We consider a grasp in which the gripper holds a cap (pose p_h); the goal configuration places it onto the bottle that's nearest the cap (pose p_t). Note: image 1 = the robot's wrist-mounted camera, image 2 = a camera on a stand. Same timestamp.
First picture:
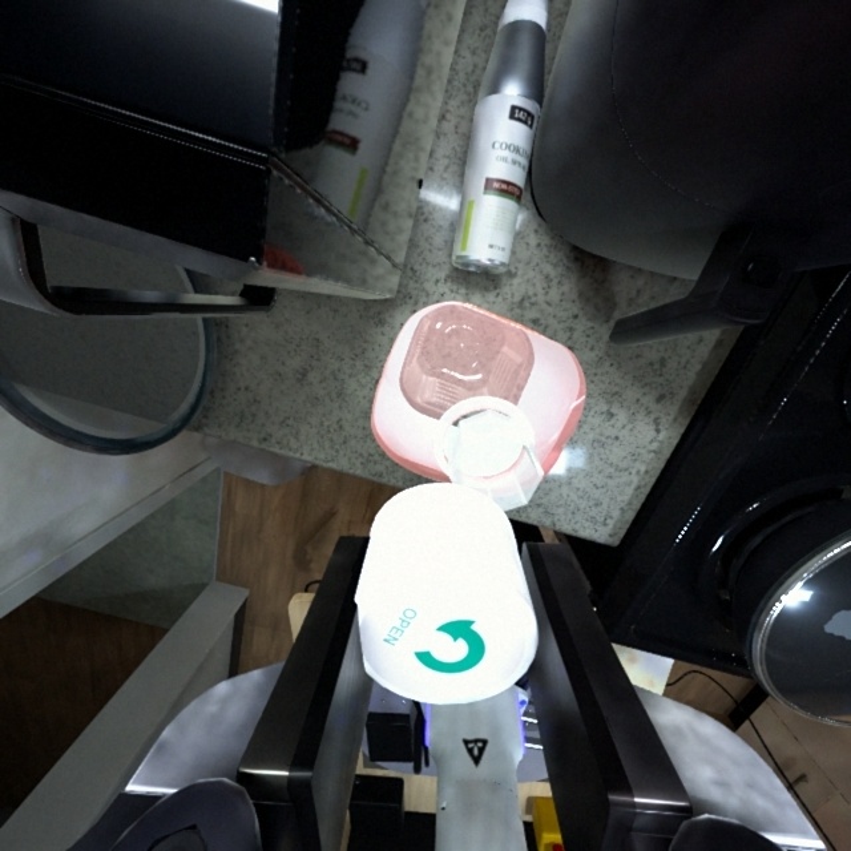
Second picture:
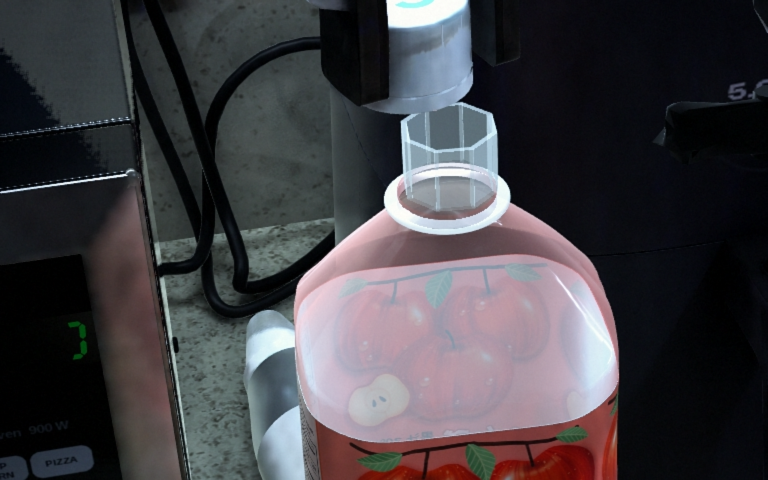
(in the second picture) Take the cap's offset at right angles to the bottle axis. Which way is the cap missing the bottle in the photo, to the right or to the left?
It's missing it to the left.

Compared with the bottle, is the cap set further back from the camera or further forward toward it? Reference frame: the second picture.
Further forward
